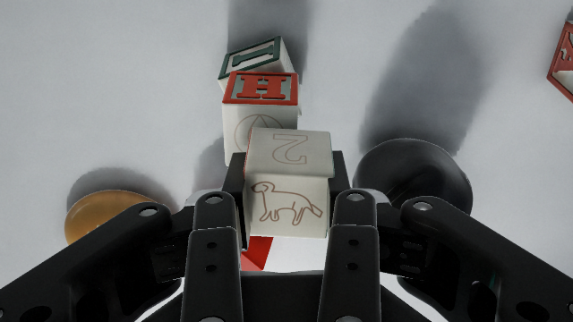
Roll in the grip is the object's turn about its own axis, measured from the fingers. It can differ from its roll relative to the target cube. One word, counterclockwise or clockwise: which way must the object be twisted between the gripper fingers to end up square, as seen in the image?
counterclockwise
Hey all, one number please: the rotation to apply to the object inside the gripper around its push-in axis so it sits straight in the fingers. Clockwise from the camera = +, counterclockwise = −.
-5.3°
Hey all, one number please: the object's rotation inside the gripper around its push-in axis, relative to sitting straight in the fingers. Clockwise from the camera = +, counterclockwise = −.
5.3°
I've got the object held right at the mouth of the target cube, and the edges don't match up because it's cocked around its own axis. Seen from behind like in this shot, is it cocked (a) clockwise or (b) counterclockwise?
a
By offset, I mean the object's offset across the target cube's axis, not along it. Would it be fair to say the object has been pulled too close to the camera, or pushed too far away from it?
pushed
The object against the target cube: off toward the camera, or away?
away
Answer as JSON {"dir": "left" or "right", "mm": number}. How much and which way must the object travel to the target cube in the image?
{"dir": "left", "mm": 12.1}
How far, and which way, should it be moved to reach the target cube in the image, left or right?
12.1 mm left
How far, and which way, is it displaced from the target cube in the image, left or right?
12.1 mm right
